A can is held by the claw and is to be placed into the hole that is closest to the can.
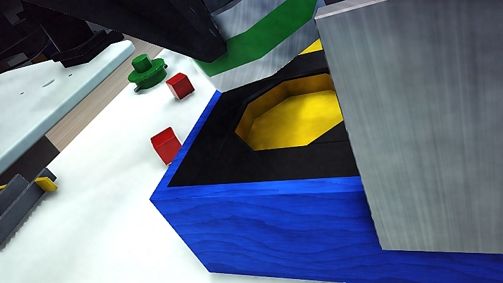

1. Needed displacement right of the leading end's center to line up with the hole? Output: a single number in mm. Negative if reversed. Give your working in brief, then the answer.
Leading end at (263, 47), hole at (292, 104)
Gap along the axis ≈ 24.8 mm
Pushed straight in, it lands at (287, 108)
Its miss has a component of 5.4 px left
Scale that way ≈ 2.81 px/mm
Offset = 5.4 / 2.81 = 1.9 mm
Final answer: 1.9
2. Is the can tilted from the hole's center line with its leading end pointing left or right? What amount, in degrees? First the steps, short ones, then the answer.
Leading end at (263, 47)
10 mm back along its center line: (247, 19)
If it were straight, that would be at (251, 17)
The difference has a component of 4.4 px left
At about 3.32 px/mm, that's 4.4 / 3.32 = 1.3 mm
Its tail end leans asin(1.3 / 10) = 7° that way, so its leading end points right
Final answer: Right, 7°
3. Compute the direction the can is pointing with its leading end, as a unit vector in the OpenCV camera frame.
[0.49, 0.69, 0.53]
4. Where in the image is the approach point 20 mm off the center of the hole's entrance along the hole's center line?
(273, 56)
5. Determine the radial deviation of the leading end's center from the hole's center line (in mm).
2.4 mm
